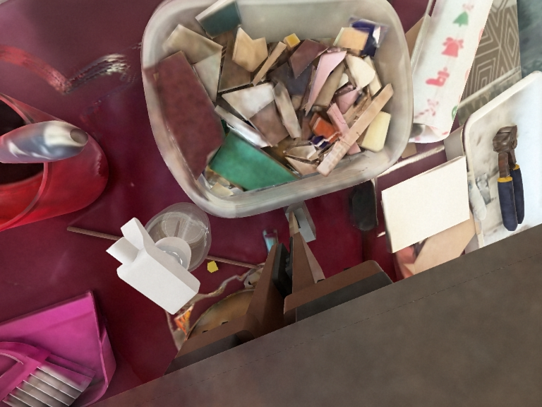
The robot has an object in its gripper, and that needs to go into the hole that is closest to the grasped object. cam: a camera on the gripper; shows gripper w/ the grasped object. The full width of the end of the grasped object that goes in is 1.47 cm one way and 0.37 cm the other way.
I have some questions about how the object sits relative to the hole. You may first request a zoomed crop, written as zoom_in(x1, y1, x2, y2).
zoom_in(240, 170, 340, 270)
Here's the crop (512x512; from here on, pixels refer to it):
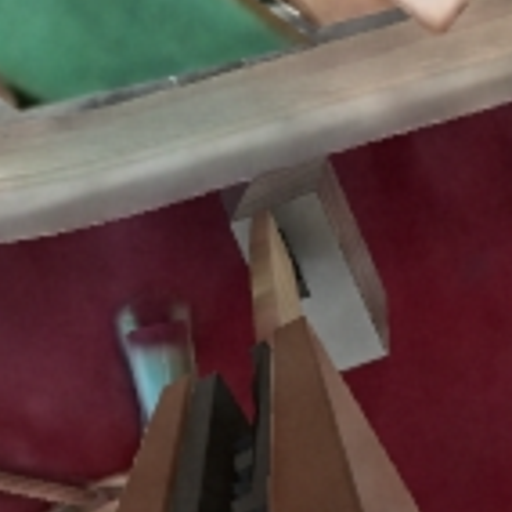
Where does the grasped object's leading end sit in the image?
(271, 238)
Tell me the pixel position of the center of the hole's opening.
(286, 265)
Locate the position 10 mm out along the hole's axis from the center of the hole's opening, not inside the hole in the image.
(282, 280)
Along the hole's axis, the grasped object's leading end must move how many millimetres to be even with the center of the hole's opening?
2 mm
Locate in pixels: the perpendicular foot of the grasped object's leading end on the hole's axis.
(285, 268)
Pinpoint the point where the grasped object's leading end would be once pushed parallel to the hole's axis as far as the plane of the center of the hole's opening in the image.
(272, 236)
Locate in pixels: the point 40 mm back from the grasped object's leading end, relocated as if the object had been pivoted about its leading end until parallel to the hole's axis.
(247, 304)
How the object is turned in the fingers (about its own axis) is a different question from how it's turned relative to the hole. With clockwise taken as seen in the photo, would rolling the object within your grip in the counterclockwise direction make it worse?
No
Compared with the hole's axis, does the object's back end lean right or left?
Right
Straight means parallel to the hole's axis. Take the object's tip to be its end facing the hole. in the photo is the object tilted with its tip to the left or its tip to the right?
left
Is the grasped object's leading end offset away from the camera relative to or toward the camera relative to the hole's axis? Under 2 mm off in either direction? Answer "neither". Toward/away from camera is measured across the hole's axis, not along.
Toward
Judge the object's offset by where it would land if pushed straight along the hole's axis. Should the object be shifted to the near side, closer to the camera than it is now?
No
